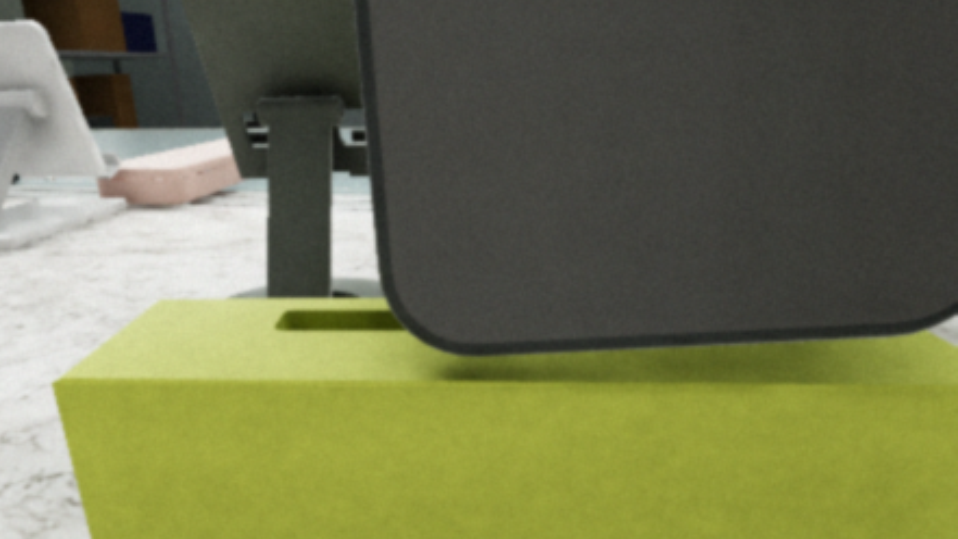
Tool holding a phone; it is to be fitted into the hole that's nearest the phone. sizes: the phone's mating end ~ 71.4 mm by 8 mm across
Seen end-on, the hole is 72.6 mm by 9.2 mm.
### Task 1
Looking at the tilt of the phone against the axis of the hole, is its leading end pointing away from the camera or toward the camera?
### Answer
Toward
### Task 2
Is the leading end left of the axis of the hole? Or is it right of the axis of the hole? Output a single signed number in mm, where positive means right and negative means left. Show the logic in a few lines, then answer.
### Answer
Leading end at (666, 343), hole at (500, 319)
Gap along the axis ≈ 4.5 mm
Pushed straight in, it lands at (662, 375)
Its miss has a component of 163.1 px right
Scale that way ≈ 7.19 px/mm
Offset = 163.1 / 7.19 = 22.7 mm
Answer: 22.7
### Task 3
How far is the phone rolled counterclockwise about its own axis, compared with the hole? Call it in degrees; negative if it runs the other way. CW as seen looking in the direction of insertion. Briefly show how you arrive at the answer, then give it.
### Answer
Across its leading end, its midline runs from (435, 354) to (923, 331)
Matched to the hole, that would run from (435, 356) to (915, 328)
So it's rolled about 3° clockwise
Answer: -3
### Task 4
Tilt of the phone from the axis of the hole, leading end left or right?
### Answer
Right
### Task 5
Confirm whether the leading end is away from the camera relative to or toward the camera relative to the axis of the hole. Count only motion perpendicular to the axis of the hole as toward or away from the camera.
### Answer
Toward
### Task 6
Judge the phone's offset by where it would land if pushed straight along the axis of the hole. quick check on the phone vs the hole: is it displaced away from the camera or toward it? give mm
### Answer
toward the camera, 14.7 mm
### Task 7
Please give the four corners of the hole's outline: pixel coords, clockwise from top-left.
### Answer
(285, 309), (724, 309), (749, 331), (271, 330)
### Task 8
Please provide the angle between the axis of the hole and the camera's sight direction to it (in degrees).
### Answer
68
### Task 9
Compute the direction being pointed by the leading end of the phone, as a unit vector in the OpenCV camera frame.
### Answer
[0.08, 0.98, 0.17]
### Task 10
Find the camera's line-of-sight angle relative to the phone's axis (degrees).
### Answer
75
